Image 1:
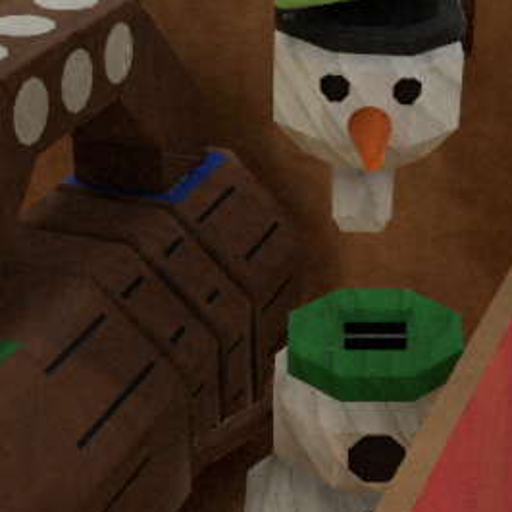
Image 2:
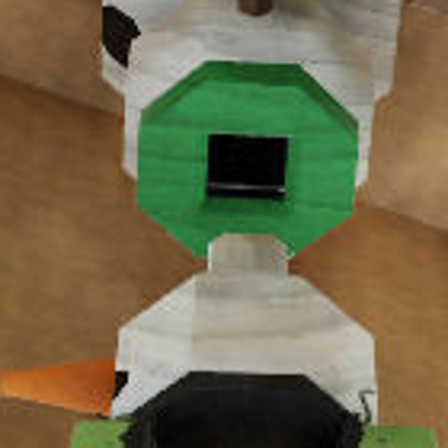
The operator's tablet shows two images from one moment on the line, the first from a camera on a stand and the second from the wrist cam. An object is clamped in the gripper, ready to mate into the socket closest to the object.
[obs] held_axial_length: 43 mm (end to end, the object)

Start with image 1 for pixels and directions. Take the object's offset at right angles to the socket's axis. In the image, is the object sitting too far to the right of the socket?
No

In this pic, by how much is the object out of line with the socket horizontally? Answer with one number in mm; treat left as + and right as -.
+2.5 mm

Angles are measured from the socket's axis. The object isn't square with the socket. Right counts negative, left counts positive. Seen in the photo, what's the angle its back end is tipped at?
-1.6°
